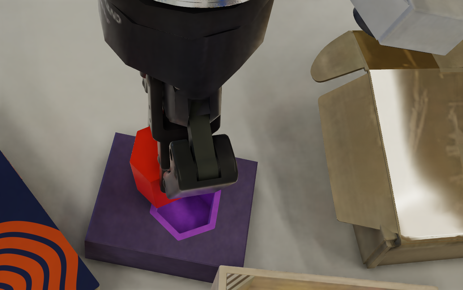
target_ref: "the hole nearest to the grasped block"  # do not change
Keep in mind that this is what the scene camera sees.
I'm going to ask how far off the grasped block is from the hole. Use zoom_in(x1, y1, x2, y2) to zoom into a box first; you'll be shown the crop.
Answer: zoom_in(60, 80, 270, 290)
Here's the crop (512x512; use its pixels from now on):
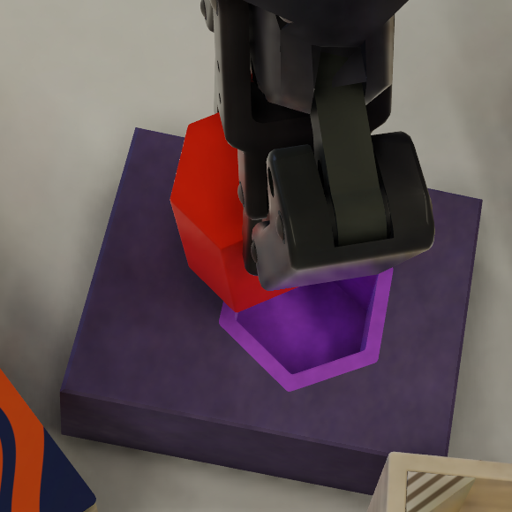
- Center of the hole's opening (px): [307, 295]
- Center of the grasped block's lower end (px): [251, 241]
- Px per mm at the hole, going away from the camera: 3.3
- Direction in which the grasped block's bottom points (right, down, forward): [-0.01, 0.47, 0.88]
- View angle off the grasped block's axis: 26°
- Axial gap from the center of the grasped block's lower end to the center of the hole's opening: 10.4 mm
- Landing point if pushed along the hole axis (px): [248, 260]

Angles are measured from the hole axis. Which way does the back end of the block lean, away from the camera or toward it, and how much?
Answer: Toward the camera, 6 degrees.

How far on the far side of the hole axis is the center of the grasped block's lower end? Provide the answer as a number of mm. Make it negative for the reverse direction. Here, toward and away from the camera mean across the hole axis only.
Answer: 7.0

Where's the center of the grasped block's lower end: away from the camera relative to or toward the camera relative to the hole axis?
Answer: Away

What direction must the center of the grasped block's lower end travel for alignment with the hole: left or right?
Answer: Right

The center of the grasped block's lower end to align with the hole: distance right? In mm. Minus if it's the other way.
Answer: 17.3
